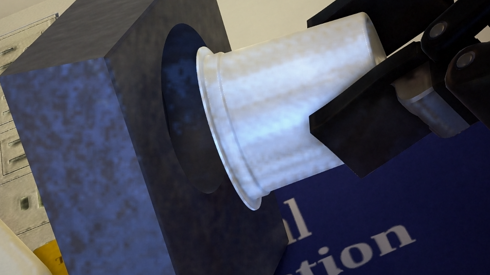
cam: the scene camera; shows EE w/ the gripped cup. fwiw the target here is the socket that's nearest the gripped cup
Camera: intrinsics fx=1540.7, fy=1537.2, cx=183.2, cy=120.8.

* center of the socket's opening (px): (196, 108)
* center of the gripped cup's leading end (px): (228, 128)
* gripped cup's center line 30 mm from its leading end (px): (329, 95)
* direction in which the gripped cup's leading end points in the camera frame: [-0.92, 0.31, 0.23]
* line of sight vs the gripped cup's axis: 78°
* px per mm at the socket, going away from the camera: 1.2
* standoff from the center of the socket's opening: 11.6 mm
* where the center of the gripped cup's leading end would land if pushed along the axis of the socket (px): (190, 134)
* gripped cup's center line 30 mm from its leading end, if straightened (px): (329, 111)
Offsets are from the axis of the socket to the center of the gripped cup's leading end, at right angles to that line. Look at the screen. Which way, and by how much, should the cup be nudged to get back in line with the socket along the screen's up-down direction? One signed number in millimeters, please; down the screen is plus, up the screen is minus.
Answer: -7.3 mm
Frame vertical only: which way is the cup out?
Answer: Toward the bottom
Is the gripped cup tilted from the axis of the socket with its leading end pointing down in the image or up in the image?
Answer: down
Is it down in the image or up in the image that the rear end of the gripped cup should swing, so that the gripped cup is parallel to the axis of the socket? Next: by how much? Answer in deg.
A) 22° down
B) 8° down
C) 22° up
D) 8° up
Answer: B
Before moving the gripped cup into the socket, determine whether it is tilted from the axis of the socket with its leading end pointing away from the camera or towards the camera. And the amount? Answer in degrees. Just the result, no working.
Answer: towards, 8°
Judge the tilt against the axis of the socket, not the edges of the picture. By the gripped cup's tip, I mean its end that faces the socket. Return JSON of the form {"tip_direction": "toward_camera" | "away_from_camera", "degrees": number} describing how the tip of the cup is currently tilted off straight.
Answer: {"tip_direction": "toward_camera", "degrees": 8}
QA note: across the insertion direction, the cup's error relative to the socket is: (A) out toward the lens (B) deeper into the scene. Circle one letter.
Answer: A
